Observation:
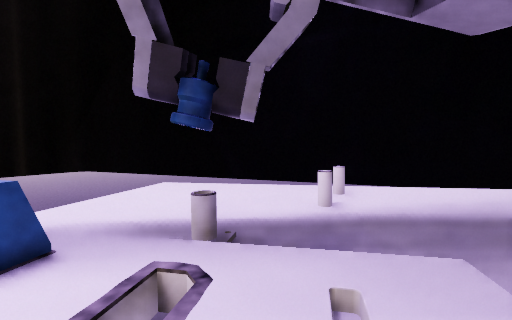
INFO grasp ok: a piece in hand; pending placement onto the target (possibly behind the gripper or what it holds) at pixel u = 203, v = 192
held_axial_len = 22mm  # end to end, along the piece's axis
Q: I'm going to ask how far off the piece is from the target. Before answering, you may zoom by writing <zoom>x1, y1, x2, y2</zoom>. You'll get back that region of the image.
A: <zoom>100, 20, 300, 220</zoom>
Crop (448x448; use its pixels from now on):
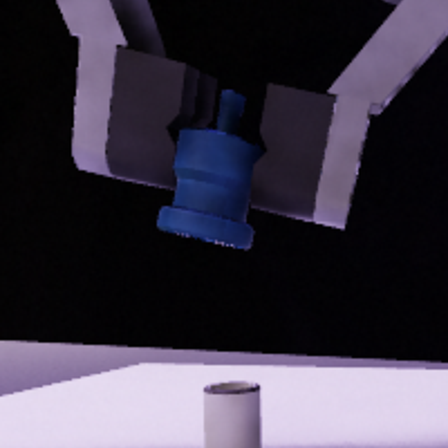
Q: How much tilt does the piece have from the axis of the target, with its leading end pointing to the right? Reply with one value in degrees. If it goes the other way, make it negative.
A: -13
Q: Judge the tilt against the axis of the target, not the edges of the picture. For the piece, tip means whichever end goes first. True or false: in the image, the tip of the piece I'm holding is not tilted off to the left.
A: False
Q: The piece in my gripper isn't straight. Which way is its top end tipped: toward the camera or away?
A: Toward the camera.
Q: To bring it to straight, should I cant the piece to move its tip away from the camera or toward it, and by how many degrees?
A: Tip toward the camera, 3°
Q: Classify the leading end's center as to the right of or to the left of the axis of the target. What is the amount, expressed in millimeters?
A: 4 mm left
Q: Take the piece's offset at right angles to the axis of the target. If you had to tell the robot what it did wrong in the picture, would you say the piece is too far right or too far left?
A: I'd say it's too far left.
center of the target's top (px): (232, 385)
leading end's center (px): (204, 239)
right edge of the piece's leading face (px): (250, 250)
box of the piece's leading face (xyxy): [156, 228, 250, 250]
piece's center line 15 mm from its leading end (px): (224, 139)
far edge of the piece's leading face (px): (205, 240)
